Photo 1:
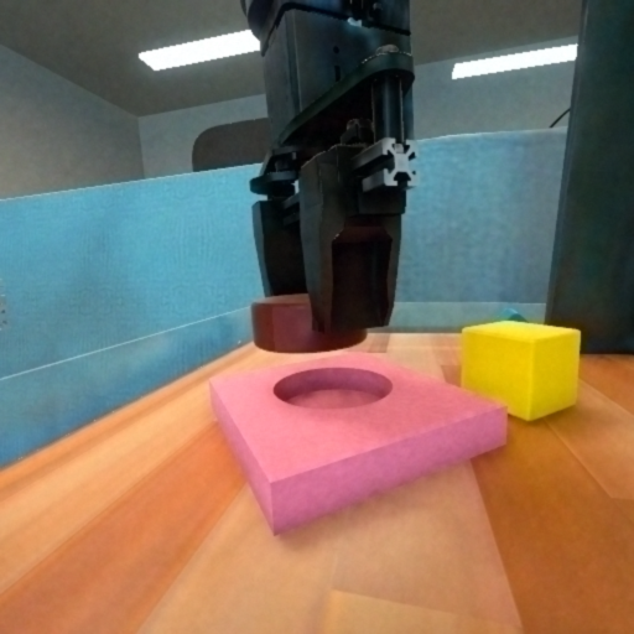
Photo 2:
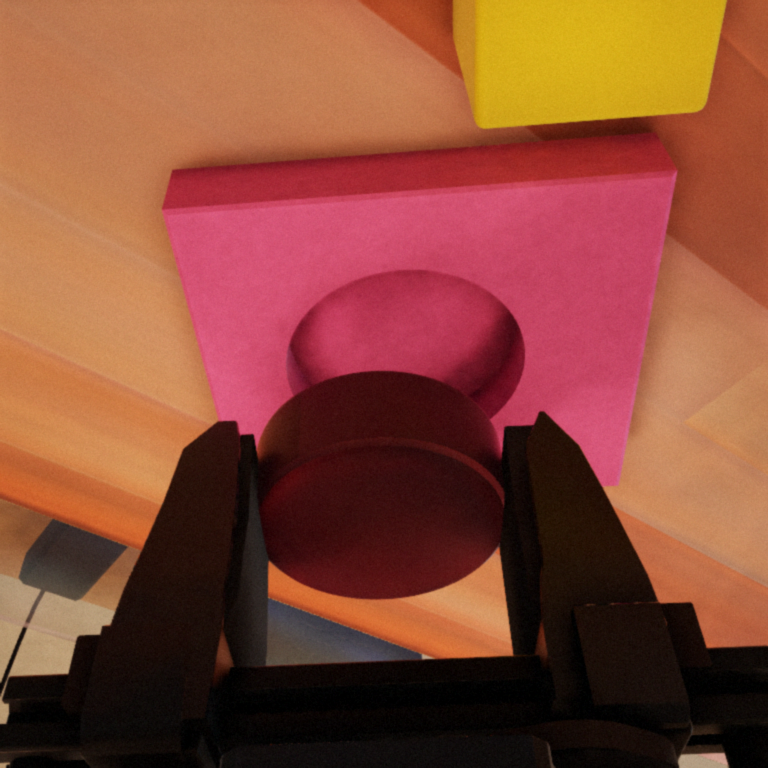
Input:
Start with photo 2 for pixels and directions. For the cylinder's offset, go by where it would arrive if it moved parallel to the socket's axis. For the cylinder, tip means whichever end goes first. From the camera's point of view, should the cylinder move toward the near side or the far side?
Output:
Toward the near side.
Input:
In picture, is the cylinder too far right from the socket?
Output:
No
